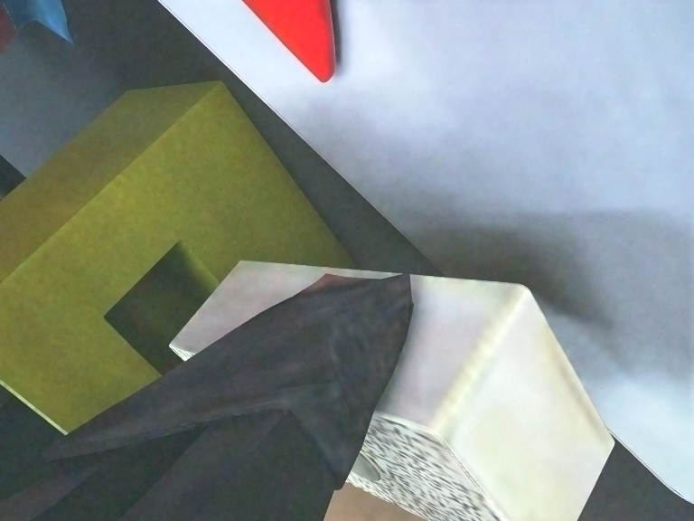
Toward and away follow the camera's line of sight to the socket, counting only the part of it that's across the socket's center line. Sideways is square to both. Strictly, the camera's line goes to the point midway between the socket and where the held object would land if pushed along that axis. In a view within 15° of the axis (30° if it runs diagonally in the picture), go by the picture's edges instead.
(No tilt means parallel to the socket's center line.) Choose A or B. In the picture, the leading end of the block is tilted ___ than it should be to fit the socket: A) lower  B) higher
A
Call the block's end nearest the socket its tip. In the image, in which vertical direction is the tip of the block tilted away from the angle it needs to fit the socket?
Down
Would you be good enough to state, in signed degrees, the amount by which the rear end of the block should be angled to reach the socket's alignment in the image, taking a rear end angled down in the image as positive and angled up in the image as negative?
+6°
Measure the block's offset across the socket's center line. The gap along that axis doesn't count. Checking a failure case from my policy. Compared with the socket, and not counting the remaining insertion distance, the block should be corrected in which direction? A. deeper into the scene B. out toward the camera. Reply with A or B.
B
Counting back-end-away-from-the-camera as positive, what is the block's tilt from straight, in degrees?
-4 degrees
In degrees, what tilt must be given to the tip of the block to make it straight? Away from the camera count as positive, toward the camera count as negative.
-4°
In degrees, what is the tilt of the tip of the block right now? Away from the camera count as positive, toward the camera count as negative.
+4°
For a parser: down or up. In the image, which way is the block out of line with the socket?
up
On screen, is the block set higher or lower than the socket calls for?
higher
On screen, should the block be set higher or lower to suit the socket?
lower
